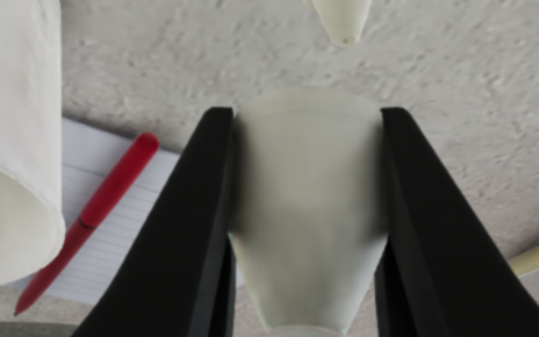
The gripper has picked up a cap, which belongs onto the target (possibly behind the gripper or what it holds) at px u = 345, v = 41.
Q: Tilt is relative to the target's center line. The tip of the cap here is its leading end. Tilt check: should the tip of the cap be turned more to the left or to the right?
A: left
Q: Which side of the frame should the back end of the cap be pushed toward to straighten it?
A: Right
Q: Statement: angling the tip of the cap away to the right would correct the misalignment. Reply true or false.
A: false
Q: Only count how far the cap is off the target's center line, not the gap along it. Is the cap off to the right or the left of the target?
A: It's off to the left.
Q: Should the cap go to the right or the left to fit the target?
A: It should go to the right.
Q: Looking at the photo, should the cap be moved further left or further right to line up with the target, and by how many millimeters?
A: Further right, 5.8 mm
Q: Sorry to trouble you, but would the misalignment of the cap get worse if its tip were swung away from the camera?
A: No
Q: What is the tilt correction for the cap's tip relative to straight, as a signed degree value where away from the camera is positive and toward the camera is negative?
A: +3°
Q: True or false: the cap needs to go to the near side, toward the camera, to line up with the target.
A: False
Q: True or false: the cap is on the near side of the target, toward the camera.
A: True
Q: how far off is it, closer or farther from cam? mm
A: closer, 2.2 mm
